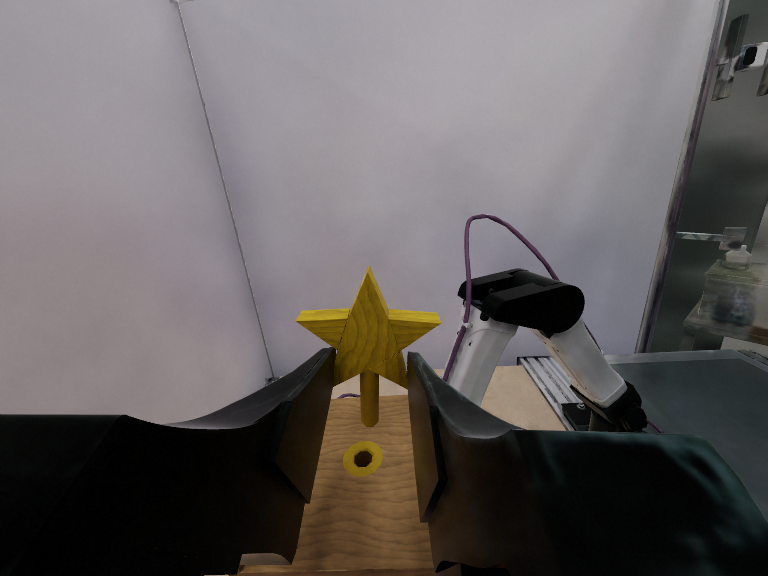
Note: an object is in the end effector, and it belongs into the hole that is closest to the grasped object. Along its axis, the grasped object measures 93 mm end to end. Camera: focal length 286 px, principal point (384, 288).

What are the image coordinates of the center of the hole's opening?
(362, 457)

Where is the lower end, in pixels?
(370, 421)

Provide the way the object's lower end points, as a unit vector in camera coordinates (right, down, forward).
[-0.01, 0.93, 0.38]

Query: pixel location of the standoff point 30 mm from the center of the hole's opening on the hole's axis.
(356, 417)

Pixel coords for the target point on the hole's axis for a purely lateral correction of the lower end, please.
(357, 423)

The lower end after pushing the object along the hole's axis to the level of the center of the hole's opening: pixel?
(374, 456)

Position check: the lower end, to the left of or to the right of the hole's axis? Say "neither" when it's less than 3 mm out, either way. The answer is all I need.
right

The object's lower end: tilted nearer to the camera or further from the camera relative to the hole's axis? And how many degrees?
further, 5°

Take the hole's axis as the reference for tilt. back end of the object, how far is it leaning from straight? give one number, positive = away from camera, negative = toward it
-5°

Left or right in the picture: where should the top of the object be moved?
Left

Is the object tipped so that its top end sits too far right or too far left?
right

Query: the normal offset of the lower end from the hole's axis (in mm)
7.2 mm
